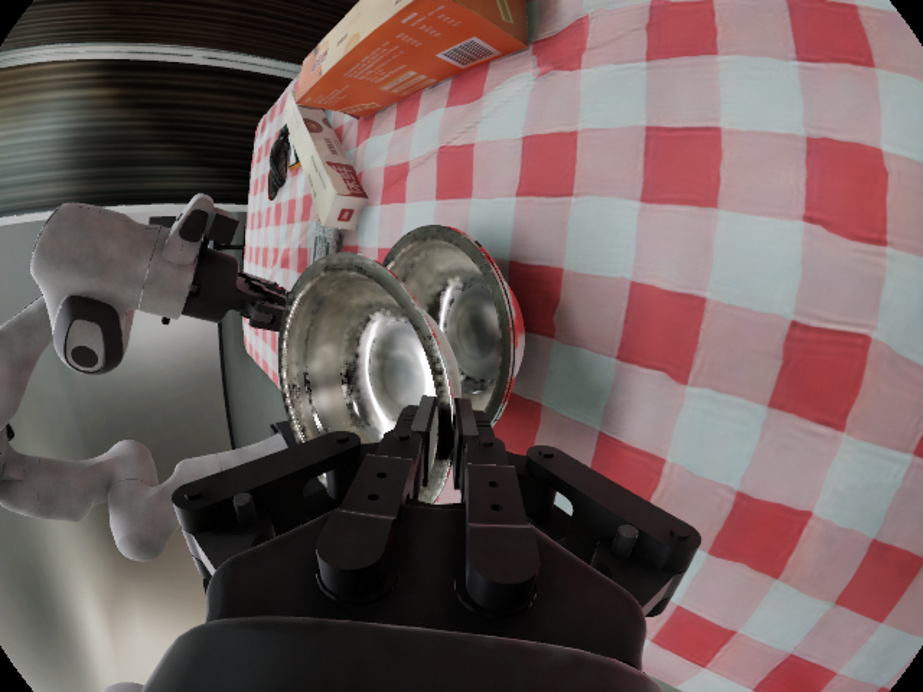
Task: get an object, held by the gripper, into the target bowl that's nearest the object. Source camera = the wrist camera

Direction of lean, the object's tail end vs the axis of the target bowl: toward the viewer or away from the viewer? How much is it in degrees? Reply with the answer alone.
Toward, 11°
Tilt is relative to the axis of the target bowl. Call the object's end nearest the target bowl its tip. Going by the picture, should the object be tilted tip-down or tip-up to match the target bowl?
tip-down
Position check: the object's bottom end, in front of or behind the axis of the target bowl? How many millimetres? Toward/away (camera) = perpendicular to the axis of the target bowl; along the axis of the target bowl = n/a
In front, 2 mm
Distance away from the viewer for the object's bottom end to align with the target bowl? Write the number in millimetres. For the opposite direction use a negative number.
+2
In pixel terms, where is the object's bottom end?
(404, 377)
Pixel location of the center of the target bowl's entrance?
(424, 337)
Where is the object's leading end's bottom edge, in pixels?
(417, 439)
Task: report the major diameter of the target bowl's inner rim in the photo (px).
201 px
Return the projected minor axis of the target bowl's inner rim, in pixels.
125 px
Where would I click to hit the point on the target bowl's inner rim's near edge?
(499, 322)
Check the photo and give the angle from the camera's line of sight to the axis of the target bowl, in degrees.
53°
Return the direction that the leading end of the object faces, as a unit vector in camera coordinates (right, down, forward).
[0.58, -0.13, 0.80]
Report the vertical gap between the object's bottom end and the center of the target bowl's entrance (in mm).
19 mm
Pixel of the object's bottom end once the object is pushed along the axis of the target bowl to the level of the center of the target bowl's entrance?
(431, 372)
